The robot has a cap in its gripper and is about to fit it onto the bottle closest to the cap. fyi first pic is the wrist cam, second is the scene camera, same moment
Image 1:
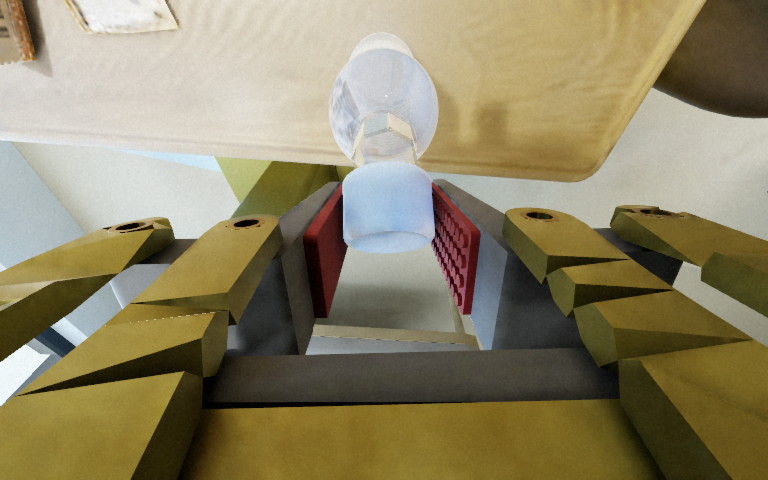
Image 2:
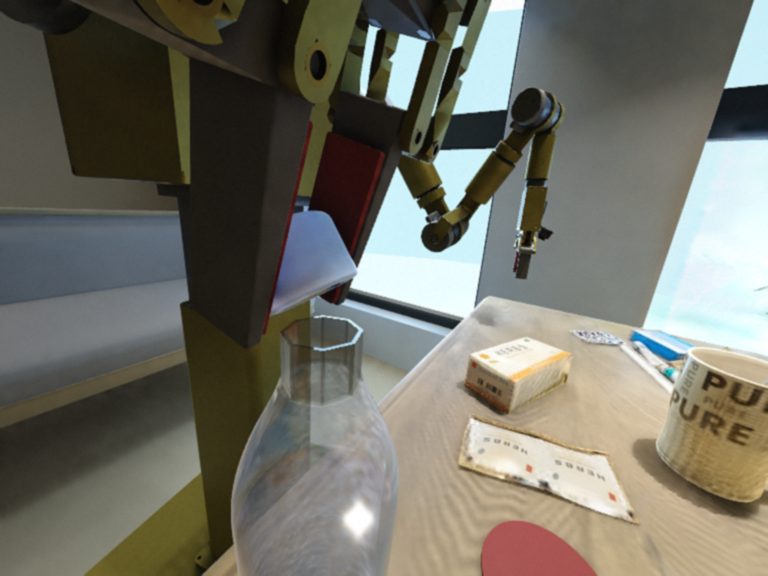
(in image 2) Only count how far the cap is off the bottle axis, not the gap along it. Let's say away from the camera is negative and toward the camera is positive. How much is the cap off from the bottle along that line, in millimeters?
-1.8 mm
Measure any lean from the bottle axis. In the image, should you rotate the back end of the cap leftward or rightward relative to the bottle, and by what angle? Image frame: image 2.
Rightward, 26°
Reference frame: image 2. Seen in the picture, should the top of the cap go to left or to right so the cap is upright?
right
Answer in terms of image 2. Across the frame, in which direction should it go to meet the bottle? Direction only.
right
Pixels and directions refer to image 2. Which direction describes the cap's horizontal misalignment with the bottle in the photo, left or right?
Left
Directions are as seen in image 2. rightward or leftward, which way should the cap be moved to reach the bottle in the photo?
rightward
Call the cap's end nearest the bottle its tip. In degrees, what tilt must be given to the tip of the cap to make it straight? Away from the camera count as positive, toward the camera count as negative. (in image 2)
+20°
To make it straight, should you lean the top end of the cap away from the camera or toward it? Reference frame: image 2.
toward
